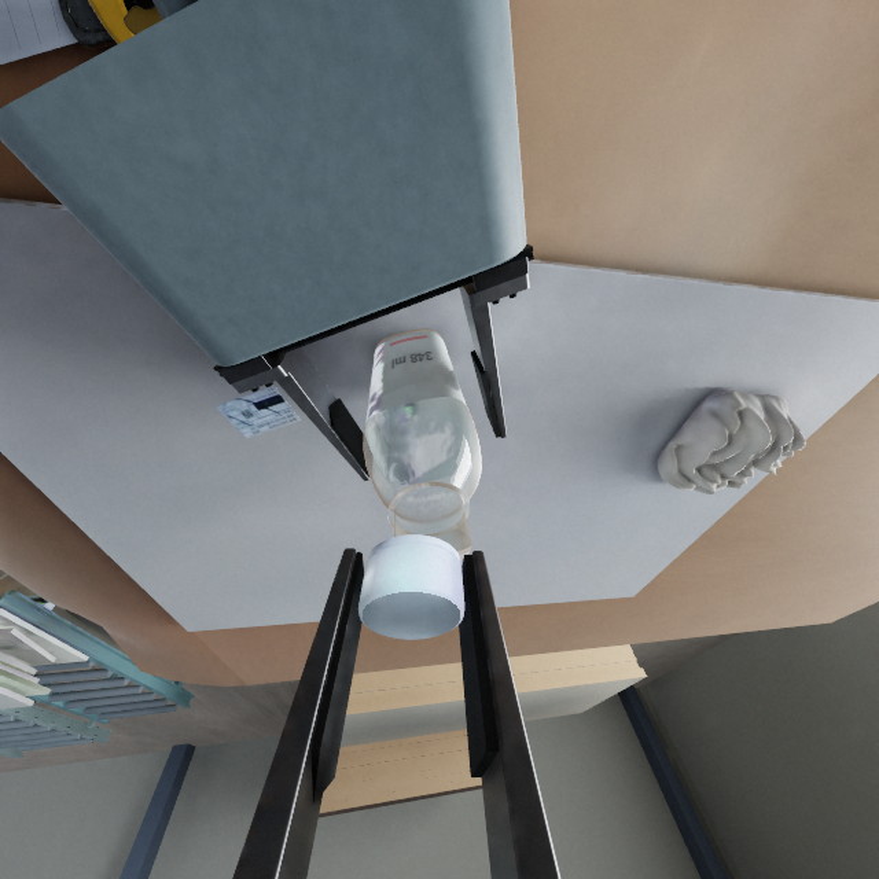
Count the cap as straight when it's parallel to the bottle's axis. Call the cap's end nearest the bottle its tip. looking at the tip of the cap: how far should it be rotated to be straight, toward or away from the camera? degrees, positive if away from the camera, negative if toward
-4°
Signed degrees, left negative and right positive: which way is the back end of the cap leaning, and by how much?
-5°
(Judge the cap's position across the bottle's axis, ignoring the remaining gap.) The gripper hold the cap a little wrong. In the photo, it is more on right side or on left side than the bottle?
Left side
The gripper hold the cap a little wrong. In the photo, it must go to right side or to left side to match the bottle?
Right side
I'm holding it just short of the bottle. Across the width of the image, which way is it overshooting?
To the left.
